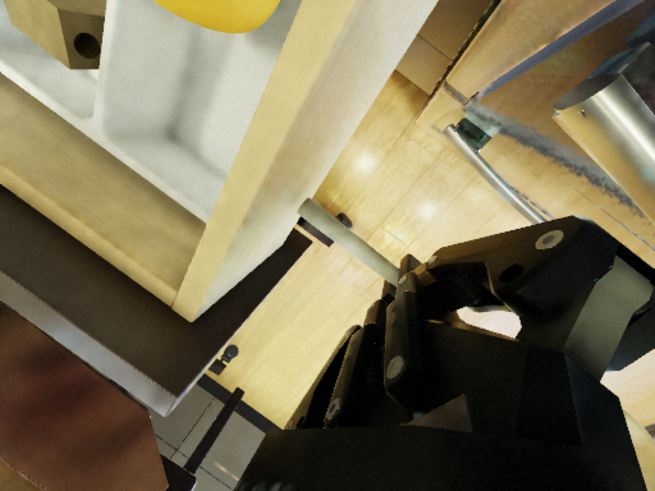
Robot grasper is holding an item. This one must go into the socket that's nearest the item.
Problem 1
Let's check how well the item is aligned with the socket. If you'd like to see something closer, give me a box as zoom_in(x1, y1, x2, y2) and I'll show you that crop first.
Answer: zoom_in(0, 0, 370, 370)
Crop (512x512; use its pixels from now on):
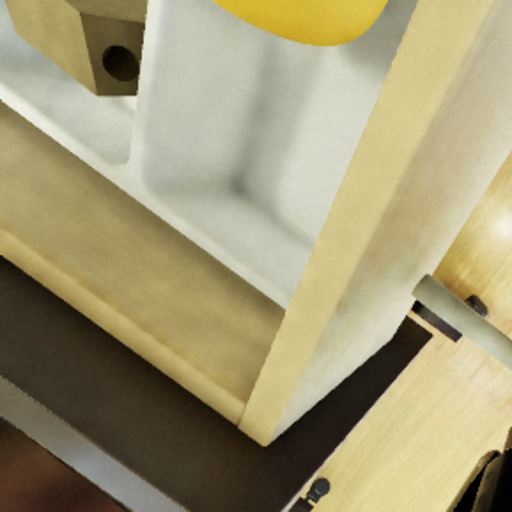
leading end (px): (418, 283)
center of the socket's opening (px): (121, 64)
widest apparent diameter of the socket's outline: 41 px
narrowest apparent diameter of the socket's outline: 32 px
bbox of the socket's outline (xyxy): [102, 45, 139, 81]
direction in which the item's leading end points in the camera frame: [-0.79, -0.61, -0.10]
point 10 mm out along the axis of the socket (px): (143, 81)
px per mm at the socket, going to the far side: 3.4
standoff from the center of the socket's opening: 137.6 mm
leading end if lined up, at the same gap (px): (410, 292)
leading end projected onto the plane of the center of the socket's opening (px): (133, 58)
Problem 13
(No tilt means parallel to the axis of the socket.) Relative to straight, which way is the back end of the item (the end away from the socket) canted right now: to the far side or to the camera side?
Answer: Far side
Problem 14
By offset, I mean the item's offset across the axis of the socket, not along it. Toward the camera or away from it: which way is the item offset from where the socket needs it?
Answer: Away
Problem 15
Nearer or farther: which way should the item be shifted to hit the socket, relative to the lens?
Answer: Nearer
